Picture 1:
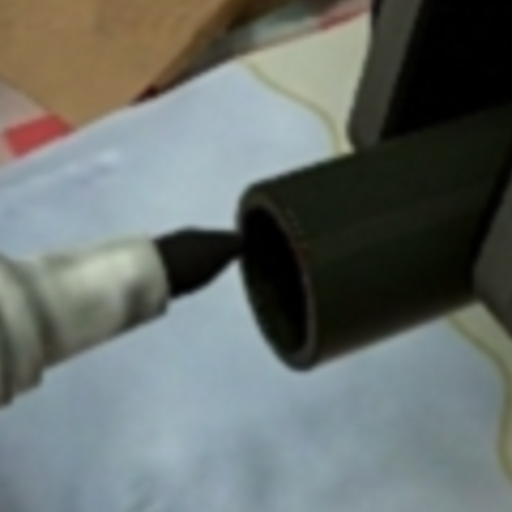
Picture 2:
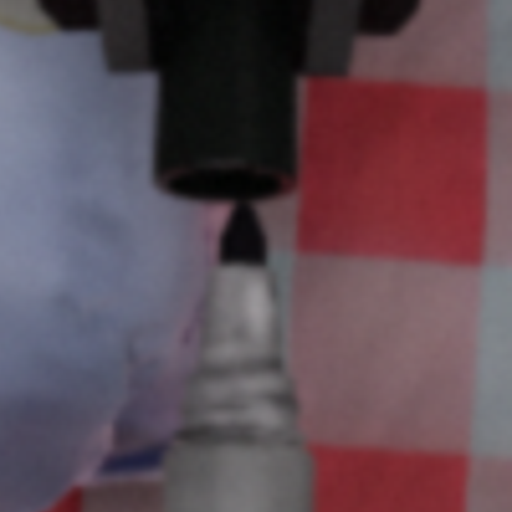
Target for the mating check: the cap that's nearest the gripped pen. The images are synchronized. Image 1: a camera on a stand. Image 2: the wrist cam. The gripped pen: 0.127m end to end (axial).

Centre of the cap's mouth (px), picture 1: (274, 280)
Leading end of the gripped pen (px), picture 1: (240, 242)
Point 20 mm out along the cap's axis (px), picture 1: (53, 360)
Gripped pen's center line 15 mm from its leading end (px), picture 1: (65, 303)
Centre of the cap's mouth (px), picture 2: (225, 185)
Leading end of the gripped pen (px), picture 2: (243, 203)
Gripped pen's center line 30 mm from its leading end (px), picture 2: (238, 483)
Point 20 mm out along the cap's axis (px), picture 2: (223, 360)
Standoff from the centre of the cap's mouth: 4.0 mm
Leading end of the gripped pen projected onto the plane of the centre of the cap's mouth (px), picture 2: (243, 167)
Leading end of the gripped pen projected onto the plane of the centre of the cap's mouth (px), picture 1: (287, 225)
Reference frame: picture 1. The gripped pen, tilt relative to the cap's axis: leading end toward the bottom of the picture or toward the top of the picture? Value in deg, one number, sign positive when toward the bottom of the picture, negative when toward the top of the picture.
1
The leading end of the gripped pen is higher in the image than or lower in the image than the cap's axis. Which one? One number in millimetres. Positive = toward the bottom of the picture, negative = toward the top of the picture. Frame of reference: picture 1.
-3.9
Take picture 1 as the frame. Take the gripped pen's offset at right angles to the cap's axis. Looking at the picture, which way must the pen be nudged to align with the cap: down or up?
Down
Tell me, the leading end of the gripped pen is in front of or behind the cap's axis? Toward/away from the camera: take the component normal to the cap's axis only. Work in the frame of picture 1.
In front
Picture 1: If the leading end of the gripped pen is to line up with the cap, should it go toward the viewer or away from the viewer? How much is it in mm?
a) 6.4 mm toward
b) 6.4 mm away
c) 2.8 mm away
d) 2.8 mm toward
b
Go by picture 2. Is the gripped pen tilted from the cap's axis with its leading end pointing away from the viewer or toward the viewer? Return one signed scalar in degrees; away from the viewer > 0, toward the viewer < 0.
1
